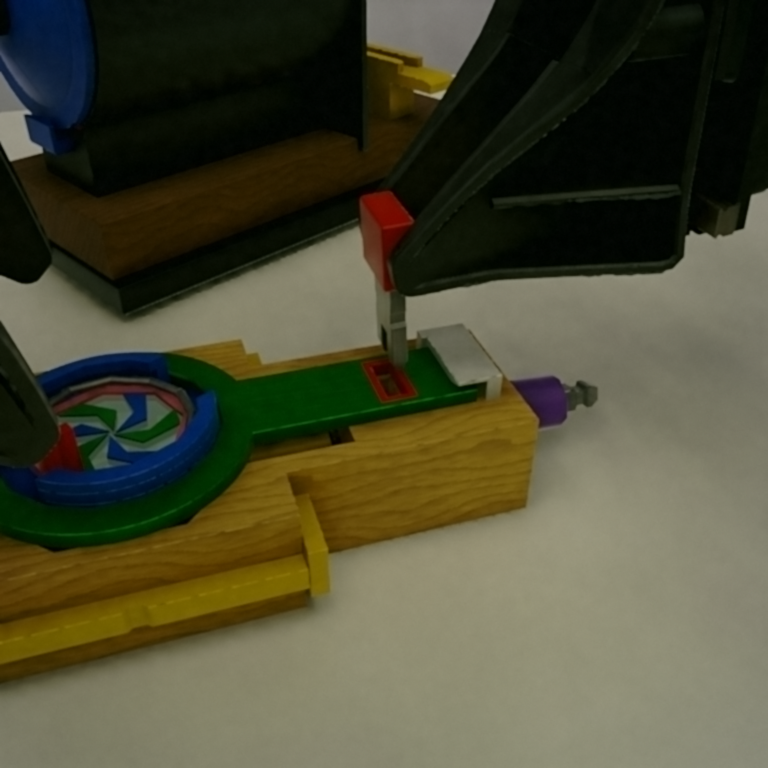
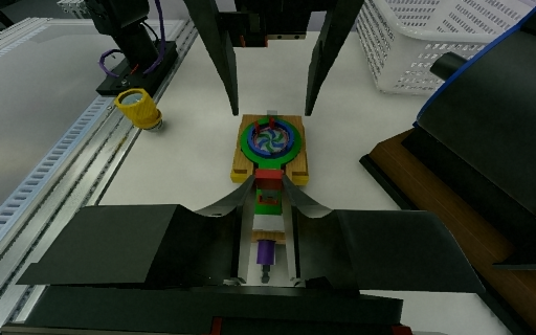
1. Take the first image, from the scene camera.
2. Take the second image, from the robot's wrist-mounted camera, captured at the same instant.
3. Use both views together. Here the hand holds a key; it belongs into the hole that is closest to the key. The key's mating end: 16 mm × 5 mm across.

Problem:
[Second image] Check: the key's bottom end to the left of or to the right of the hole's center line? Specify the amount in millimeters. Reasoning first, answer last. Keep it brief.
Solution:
Lower end at (270, 199), hole at (268, 199)
Gap along the axis ≈ 6.1 mm
Pushed straight in, it lands at (270, 201)
Its miss has a component of 1.9 px to the right
Scale that way ≈ 0.9 px/mm
Offset = 1.9 / 0.9 = 2.1 mm
Final answer: right, 2.1 mm
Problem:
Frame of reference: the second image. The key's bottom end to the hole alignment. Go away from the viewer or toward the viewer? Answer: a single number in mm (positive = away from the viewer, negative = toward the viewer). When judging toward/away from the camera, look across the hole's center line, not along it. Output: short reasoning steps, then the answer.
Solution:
The second image: lower end at (270, 199), hole at (268, 199)
The first image: lower end at (392, 358), hole at (388, 378)
Let g be the gap along the axis, d the offset away from the second image's camera, and s the offset to the right in the second image
s ≈ 2.1 mm
In the second image it looks 0.1 mm out along the axis: 0.35 g + 0.94 d - 0.01 s = 0.1
In the first image it looks 6.5 mm out along the axis: 0.82 g - 0.21 d + 0.54 s = 6.5
Solving: g = 6.0 mm, d = -2.1 mm
Final answer: +2.1
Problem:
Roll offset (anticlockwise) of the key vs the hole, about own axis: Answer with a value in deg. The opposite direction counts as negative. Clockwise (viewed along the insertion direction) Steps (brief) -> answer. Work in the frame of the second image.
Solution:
Across its lower end, its midline runs from (263, 198) to (276, 199)
Matched to the hole, that would run from (263, 199) to (276, 199)
So it's rolled about 0°
Final answer: 0
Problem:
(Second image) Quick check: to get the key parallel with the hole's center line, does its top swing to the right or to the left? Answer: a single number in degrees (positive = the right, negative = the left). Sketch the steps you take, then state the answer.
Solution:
Lower end at (270, 199)
50 mm back along its center line: (268, 174)
If it were straight, that would be at (270, 177)
The difference has a component of 1.3 px to the left
At about 1.22 px/mm, that's 1.3 / 1.22 = 1.1 mm
Its top leans asin(1.1 / 50) = 1° that way, so its lower end points to the right
Final answer: +1
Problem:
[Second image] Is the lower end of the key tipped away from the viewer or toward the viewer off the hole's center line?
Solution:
toward
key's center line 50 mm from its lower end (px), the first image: (386, 214)
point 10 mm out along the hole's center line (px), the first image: (388, 352)
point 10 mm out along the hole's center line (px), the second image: (268, 196)
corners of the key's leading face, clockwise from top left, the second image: (263, 197), (276, 197), (276, 200), (263, 200)
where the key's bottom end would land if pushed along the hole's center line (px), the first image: (392, 374)
